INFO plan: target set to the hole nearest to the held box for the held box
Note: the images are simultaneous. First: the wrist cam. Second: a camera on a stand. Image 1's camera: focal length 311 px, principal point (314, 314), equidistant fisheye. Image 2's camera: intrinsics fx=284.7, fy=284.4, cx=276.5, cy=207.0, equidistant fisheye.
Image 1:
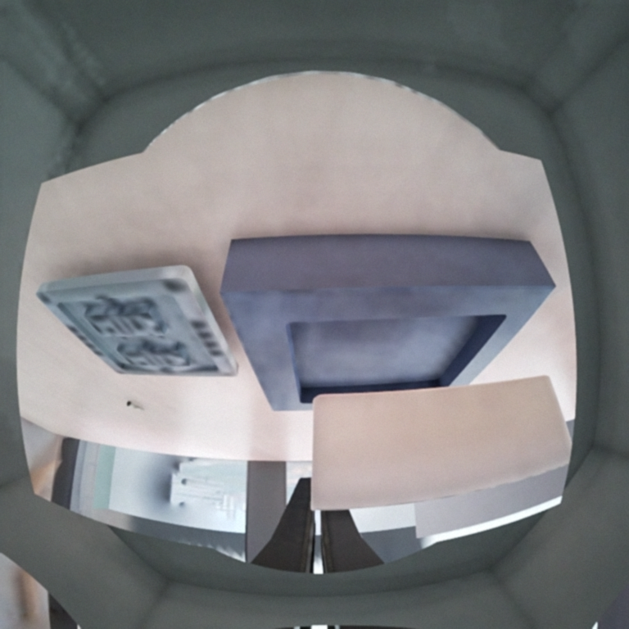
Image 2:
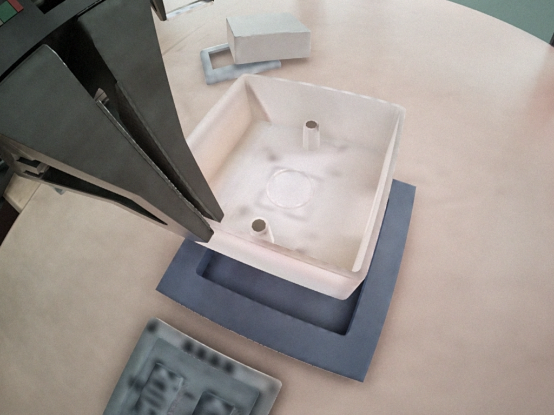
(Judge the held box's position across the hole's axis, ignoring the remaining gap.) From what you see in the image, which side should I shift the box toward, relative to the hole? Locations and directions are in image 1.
The left

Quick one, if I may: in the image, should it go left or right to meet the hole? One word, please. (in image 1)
left

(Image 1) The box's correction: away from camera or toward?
Away from the camera.

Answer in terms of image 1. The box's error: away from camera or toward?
Toward the camera.
